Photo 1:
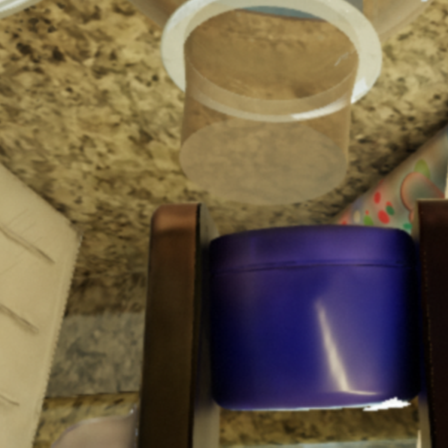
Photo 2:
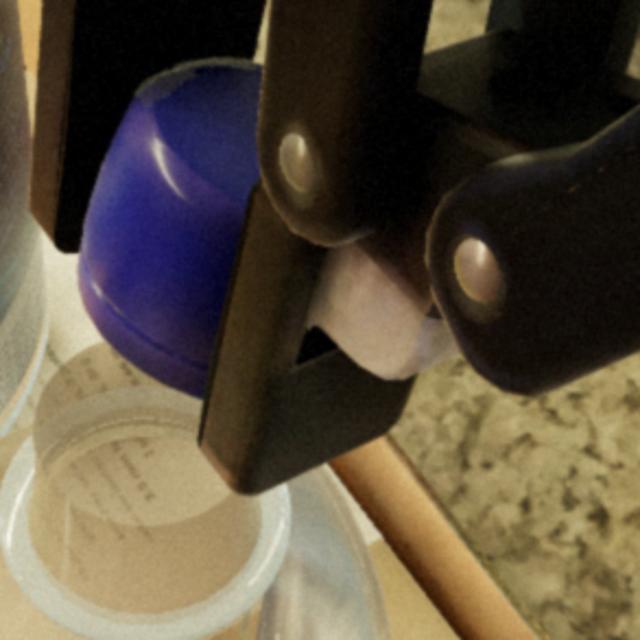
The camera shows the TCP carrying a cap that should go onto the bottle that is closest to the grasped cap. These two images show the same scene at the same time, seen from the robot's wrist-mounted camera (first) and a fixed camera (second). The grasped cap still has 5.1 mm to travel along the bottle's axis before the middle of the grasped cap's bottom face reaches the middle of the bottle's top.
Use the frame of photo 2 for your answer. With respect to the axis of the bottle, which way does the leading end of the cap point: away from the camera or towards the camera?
towards
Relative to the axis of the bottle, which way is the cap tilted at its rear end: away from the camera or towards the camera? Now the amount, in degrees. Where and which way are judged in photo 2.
away, 14 deg
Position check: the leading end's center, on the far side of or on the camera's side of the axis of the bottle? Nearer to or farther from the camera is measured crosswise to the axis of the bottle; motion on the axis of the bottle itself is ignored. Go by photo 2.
far side
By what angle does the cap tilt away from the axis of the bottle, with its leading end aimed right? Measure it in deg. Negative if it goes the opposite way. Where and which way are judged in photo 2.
-14
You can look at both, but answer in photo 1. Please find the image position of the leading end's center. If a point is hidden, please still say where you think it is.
x=309, y=239
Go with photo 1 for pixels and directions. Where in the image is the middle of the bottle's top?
x=262, y=165
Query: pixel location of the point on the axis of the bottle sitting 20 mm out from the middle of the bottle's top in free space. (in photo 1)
x=252, y=306
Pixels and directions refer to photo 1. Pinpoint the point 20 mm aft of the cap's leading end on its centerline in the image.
x=316, y=391
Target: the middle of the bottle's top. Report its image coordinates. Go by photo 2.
x=146, y=426
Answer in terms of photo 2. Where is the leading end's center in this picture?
x=214, y=309
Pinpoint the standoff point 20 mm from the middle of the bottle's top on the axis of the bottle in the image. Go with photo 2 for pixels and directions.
x=146, y=311
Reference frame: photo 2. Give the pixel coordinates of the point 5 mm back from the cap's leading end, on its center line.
x=228, y=273
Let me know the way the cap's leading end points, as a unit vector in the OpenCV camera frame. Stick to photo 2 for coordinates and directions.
[-0.33, 0.65, 0.68]
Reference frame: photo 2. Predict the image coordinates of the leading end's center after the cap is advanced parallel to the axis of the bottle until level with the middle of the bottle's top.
x=212, y=337
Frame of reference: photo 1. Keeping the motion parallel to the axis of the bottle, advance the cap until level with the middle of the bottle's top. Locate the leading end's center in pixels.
x=310, y=207
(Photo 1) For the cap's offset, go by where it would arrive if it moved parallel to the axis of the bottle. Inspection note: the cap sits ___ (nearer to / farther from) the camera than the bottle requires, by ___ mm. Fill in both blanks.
Farther from, 11.2 mm
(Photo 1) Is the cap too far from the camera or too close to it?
Too far from the camera, by 11.2 mm.
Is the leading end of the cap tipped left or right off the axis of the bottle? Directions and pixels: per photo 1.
left
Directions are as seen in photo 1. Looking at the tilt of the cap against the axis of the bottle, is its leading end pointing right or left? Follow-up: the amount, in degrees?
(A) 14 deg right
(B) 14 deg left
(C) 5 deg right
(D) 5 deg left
D
